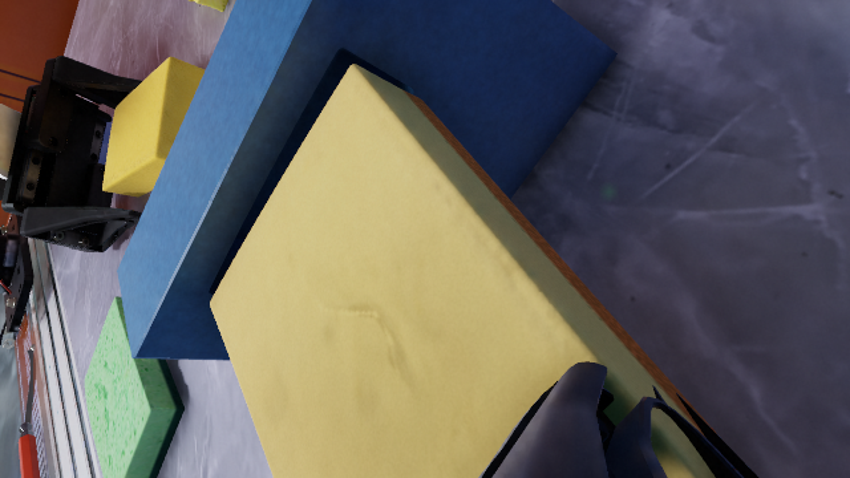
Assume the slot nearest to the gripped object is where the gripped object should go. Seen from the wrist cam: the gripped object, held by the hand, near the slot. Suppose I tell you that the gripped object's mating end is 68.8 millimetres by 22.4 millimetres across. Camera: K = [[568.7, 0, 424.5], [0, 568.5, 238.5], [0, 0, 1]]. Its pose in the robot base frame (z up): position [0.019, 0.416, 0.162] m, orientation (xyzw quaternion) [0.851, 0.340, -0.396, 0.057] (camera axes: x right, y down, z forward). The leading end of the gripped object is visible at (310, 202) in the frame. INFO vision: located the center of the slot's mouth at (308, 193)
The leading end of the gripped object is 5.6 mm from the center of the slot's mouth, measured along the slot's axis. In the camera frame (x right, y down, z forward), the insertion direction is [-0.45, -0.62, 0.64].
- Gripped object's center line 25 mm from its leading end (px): (354, 279)
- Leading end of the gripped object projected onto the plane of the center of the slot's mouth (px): (302, 188)
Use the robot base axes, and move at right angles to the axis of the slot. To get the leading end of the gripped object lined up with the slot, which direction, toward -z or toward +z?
-z
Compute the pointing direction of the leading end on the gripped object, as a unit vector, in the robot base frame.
[-1.00, 0.05, 0.07]
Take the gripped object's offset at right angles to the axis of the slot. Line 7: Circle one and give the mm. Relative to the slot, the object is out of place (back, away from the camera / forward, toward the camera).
Forward, toward the camera, 2.1 mm
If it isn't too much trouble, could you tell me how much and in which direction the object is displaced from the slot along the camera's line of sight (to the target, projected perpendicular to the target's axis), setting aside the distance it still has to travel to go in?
2.1 mm toward the camera
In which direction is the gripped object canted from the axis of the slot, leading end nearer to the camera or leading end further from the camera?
Nearer
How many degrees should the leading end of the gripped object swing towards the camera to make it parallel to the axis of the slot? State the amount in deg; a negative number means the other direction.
-5
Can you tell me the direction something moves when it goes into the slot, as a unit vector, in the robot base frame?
[-1.00, 0.00, 0.00]
